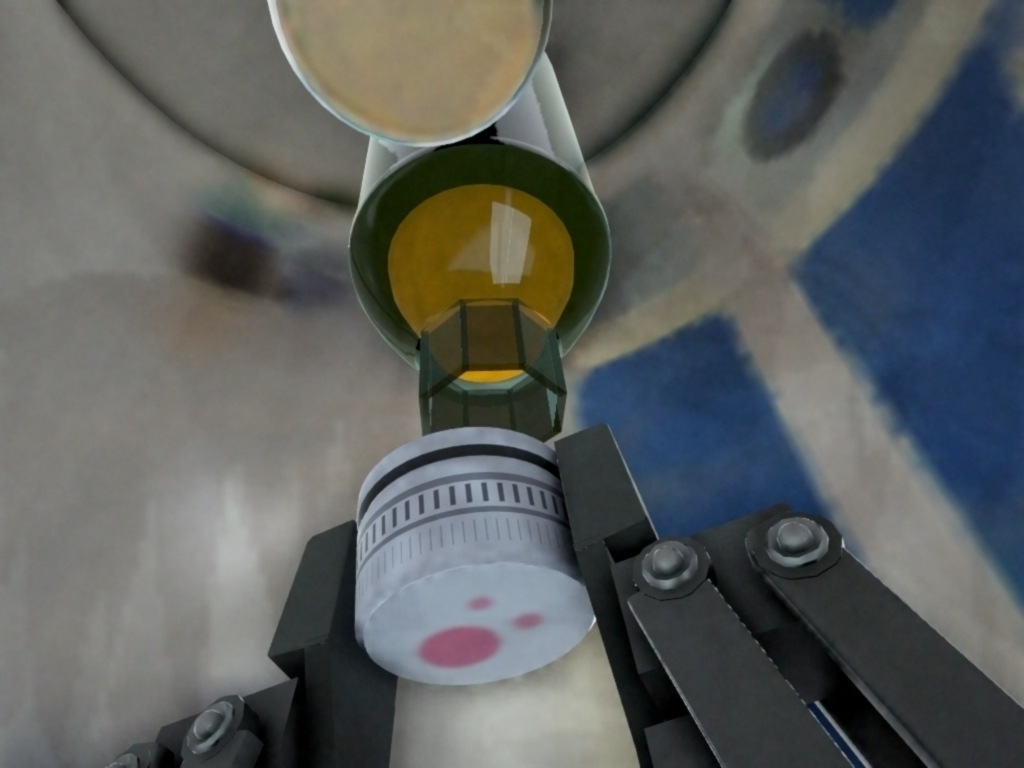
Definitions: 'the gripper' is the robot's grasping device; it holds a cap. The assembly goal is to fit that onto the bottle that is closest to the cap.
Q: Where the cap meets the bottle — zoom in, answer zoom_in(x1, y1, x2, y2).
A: zoom_in(250, 290, 640, 680)
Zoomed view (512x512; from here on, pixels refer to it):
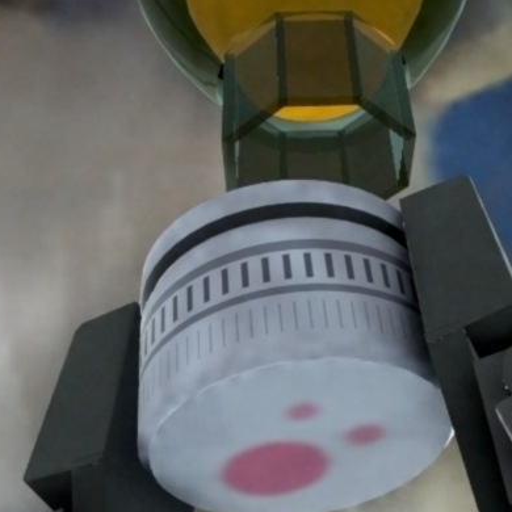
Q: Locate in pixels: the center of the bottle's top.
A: [319, 165]
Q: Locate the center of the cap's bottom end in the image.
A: [285, 280]
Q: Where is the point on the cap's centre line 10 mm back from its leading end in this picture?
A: [295, 363]
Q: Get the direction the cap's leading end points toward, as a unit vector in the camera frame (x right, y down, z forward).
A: [-0.14, -0.65, 0.75]
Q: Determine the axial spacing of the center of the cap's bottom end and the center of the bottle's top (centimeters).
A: 1.57
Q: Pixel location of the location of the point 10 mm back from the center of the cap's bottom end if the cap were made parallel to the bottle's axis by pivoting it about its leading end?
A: [287, 369]
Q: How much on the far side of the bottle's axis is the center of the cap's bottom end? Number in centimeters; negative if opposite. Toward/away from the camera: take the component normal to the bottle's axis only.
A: -0.02
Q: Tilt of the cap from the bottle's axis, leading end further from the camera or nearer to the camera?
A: further
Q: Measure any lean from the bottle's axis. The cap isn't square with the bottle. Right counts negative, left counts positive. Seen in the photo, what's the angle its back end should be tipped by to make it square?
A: 4°
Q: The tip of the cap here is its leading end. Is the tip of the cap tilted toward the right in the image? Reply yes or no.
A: no
